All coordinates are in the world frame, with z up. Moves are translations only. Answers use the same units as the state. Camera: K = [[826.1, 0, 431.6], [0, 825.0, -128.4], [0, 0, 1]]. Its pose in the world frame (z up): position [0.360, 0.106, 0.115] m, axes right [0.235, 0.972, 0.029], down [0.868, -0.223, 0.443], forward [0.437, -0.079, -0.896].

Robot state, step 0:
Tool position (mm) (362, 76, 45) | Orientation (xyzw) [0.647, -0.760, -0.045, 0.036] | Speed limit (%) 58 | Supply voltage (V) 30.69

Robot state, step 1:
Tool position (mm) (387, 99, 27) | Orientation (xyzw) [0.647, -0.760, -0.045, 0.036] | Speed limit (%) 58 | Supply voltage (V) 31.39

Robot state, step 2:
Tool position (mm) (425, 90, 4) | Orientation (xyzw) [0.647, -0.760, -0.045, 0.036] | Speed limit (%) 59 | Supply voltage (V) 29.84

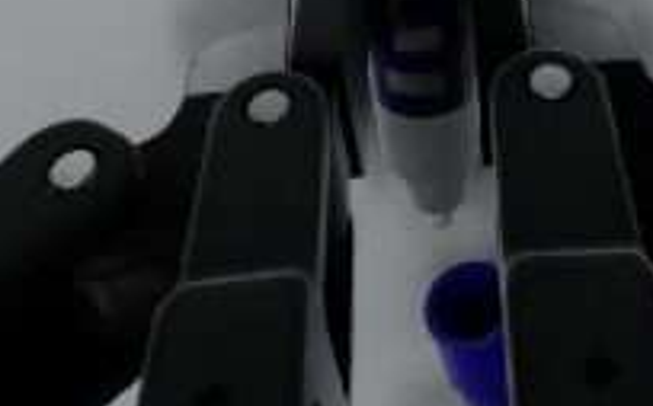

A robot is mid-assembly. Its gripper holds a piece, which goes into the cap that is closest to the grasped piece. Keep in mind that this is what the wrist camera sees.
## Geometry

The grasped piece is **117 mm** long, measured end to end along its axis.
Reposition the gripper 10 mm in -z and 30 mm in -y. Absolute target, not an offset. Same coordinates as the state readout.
(425, 60, -6)

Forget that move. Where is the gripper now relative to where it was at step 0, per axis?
(63, 14, -41)
